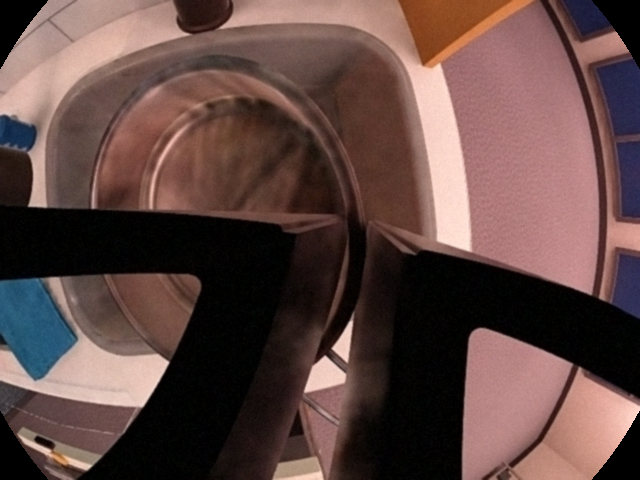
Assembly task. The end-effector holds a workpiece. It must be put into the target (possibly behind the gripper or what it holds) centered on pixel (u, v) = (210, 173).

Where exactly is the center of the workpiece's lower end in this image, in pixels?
[228, 221]
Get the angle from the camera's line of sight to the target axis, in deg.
16
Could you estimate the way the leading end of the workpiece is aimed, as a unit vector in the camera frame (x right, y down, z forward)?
[0.19, -0.24, 0.95]
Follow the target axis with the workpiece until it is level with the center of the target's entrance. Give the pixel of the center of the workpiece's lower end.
[238, 219]
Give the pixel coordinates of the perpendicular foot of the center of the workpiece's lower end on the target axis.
[192, 162]
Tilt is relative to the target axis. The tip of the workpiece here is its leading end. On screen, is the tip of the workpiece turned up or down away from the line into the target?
up
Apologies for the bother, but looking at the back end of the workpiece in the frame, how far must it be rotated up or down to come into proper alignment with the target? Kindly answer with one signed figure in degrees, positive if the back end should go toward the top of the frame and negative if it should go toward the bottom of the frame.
+7°
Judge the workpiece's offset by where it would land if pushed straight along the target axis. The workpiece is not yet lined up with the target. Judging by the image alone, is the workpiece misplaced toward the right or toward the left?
Toward the right
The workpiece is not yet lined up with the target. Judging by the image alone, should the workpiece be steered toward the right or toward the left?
Toward the left
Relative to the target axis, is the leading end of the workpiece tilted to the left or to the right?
right
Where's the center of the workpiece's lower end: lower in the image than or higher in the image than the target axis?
lower
